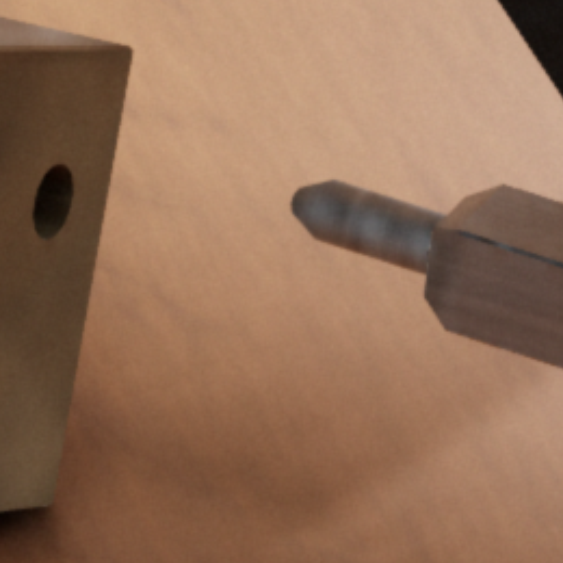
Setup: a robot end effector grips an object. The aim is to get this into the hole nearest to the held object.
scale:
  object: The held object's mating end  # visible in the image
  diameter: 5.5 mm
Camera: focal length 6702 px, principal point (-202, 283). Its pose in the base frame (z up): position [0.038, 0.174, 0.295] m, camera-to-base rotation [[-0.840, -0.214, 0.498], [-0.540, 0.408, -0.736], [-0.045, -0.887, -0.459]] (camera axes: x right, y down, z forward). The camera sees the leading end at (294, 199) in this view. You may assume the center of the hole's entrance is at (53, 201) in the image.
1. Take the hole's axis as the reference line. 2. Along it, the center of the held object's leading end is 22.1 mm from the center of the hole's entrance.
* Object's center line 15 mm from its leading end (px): (453, 250)
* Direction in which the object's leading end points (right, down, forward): [-0.88, -0.29, 0.38]
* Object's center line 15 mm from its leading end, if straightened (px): (448, 236)
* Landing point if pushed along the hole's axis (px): (74, 147)
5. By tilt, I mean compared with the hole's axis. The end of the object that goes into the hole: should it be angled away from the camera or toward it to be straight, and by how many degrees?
Away from the camera, 7°
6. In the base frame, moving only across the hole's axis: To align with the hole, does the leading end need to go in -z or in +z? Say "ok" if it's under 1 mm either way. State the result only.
-z
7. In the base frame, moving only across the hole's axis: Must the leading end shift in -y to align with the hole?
No
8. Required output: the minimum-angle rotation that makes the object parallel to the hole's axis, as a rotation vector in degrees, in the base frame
[0, 7, -4]
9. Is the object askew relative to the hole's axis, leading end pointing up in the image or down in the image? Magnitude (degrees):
4° up
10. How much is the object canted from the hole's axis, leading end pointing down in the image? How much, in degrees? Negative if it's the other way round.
-4
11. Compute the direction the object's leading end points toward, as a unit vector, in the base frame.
[0.99, 0.07, 0.12]
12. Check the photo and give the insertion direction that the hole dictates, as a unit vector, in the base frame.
[1.00, 0.00, 0.00]
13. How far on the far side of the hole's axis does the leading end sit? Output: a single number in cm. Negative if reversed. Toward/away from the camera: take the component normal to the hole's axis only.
0.1
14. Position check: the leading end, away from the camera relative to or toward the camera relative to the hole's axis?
Away
